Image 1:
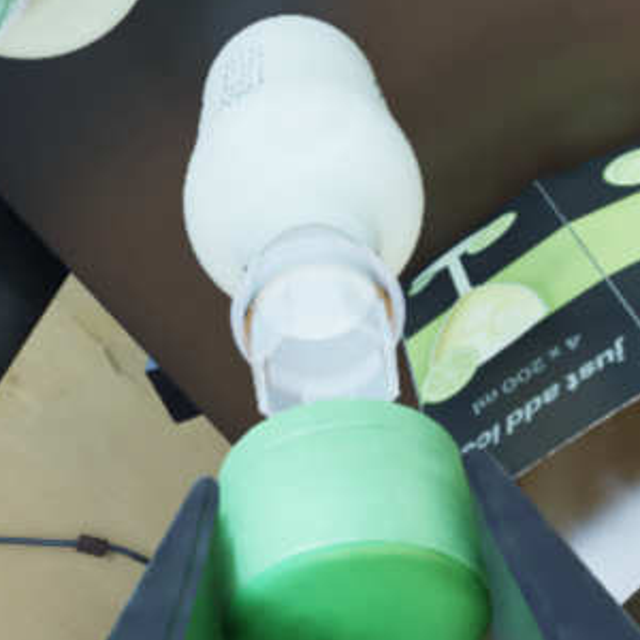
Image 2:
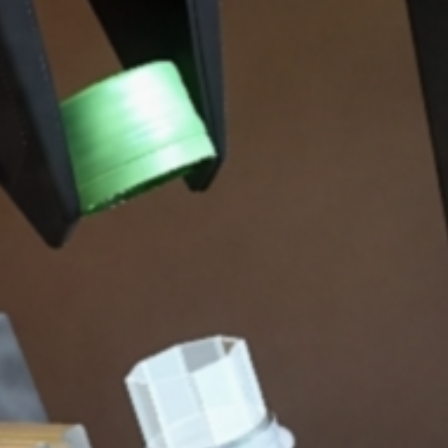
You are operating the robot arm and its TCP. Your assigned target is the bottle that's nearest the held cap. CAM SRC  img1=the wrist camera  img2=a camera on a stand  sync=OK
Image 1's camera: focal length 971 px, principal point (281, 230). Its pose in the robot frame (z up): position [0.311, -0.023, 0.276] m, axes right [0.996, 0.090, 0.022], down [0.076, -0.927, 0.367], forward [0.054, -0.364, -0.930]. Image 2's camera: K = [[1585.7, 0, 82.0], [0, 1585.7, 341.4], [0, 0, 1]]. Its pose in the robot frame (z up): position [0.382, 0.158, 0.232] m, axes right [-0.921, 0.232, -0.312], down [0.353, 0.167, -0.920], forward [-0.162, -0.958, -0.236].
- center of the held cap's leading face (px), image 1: (340, 484)
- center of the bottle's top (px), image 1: (326, 377)
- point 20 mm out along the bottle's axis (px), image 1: (337, 465)
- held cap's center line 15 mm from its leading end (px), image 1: (356, 614)
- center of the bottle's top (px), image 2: (184, 359)
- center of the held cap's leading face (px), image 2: (141, 189)
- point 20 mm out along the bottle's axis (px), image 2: (148, 246)
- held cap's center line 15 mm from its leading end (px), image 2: (104, 101)
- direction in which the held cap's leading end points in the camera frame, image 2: [0.40, 0.92, 0.02]
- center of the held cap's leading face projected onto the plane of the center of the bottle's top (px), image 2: (197, 362)
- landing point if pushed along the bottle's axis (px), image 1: (323, 347)
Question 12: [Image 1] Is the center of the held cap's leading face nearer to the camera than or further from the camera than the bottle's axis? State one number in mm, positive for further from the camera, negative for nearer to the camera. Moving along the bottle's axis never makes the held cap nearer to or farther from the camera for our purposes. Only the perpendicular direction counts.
-5
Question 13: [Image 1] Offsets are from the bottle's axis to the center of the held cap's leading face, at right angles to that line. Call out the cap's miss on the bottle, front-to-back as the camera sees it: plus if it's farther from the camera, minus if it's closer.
-5 mm
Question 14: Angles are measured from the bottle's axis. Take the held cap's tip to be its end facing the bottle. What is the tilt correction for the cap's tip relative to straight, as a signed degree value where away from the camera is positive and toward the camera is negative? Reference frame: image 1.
+14°
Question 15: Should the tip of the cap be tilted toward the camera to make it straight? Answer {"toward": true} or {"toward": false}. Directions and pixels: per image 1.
{"toward": false}
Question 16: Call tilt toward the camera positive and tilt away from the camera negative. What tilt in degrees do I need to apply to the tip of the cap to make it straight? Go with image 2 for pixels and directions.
-12°
